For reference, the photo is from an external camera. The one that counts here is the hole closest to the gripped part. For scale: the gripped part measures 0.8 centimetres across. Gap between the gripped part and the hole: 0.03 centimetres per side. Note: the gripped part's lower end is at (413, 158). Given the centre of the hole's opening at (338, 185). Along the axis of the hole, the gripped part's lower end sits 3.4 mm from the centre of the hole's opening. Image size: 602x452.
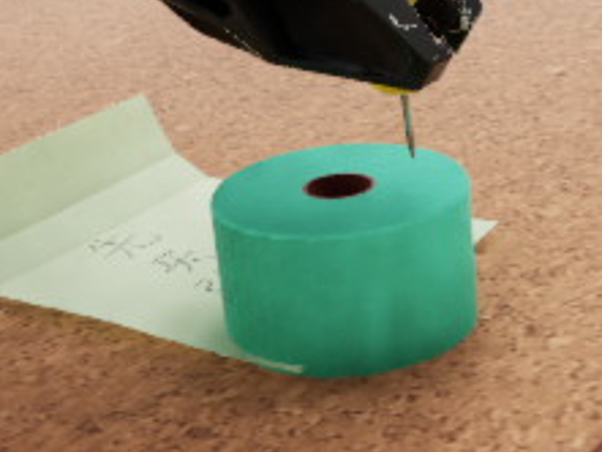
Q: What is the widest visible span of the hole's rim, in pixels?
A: 66 px
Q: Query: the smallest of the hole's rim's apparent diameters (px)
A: 23 px
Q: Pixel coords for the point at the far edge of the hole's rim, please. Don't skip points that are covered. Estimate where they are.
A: (338, 174)
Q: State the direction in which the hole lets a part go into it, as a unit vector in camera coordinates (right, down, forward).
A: [0.09, 0.94, 0.33]
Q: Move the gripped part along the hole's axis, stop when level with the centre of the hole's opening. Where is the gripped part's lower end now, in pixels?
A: (415, 183)
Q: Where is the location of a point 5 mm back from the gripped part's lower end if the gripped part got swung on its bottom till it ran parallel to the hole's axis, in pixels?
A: (410, 121)
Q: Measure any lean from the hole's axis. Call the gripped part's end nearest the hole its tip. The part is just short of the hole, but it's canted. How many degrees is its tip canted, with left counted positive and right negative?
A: -3°
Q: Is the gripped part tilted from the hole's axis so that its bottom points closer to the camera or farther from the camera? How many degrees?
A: Farther, 10°
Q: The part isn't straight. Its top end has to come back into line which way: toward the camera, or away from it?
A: away
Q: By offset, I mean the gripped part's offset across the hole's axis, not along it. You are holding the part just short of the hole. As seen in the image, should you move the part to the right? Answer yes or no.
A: No
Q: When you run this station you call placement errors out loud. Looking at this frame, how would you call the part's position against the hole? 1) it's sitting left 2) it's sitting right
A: 2
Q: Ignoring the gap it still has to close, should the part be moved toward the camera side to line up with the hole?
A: No
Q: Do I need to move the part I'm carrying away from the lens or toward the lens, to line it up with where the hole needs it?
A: I need to move it away from the lens.
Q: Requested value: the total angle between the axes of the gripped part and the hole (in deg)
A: 10°
